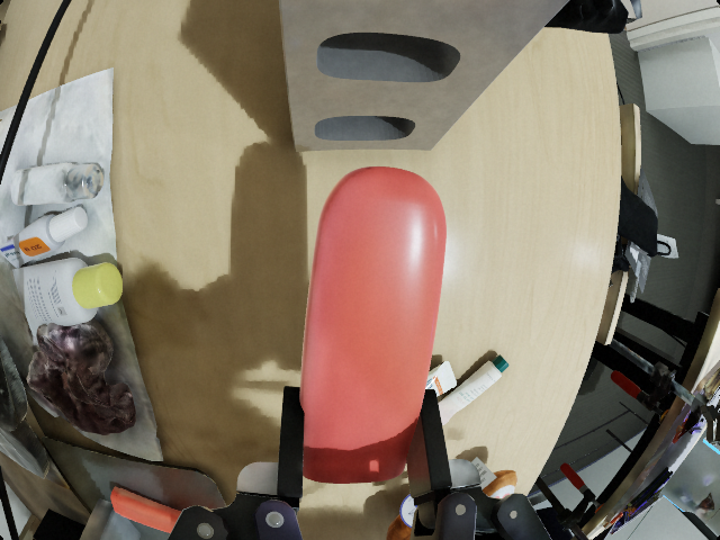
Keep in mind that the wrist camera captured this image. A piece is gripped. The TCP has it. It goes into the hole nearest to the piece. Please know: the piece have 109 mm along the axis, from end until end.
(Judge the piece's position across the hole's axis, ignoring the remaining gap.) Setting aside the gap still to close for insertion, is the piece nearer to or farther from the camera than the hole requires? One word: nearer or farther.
farther

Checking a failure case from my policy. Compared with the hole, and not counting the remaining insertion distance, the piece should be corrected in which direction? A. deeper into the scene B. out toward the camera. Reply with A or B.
B

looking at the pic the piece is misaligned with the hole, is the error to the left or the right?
to the left

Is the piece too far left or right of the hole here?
left

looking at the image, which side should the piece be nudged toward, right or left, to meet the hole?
right

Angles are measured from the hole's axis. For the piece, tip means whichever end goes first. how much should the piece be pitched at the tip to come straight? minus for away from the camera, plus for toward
-17°

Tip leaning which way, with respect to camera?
Toward the camera.

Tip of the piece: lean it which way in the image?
Left

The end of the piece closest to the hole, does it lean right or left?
It leans right.
